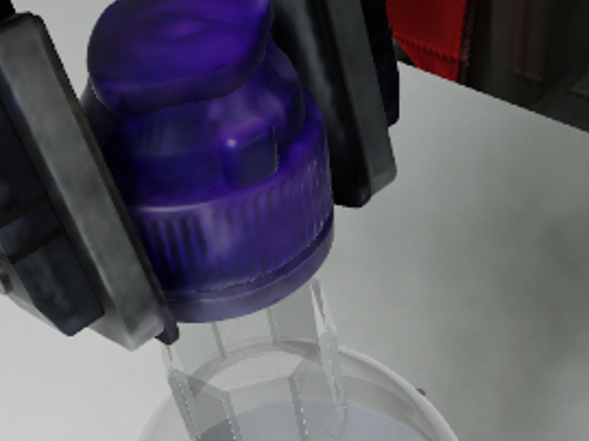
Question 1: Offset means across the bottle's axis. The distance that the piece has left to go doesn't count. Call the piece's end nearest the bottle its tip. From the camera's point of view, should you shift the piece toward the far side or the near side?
The near side
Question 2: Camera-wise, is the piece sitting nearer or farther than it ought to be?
farther
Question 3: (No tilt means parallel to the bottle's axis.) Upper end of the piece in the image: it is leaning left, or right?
right
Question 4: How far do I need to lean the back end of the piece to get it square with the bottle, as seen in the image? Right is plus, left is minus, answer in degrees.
-3°
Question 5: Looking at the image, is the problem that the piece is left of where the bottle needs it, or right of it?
It's left of it.
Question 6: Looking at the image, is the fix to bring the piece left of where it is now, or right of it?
The fix is to bring it right.
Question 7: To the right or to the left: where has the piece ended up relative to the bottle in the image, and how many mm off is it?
To the left, 1 mm
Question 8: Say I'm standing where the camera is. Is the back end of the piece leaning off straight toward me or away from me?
Away
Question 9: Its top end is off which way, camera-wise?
Away from the camera.
